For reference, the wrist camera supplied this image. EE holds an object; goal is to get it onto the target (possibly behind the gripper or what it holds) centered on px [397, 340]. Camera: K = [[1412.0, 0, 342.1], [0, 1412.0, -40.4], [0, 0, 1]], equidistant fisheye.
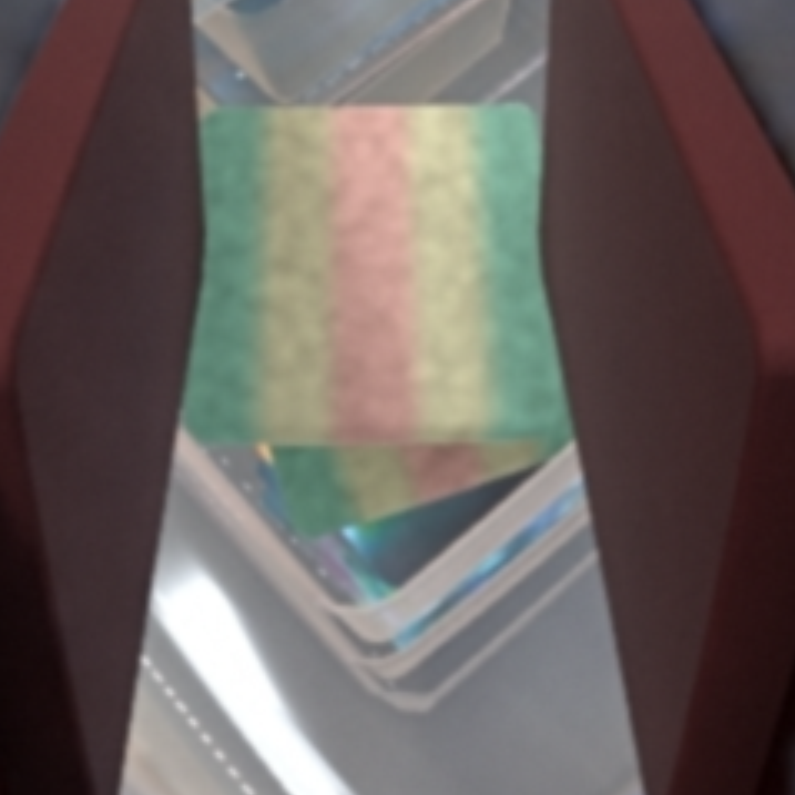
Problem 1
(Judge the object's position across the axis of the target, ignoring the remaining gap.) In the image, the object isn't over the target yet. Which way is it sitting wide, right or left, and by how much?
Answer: Left, 0.9 mm
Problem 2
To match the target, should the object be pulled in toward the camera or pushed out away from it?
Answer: Pushed out
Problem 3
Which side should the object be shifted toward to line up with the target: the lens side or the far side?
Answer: the far side
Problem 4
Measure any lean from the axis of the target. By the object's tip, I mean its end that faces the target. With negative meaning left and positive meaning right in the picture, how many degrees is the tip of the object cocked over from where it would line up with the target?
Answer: -5°
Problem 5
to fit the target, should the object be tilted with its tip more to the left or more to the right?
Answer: right
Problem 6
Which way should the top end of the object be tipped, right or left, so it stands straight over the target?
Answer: It should be tipped left.
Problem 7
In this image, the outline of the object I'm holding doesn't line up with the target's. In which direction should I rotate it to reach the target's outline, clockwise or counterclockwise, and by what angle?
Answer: Counterclockwise, 17°.
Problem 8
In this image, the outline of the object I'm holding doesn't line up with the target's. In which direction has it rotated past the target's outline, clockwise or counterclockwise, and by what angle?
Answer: Clockwise, 17°.
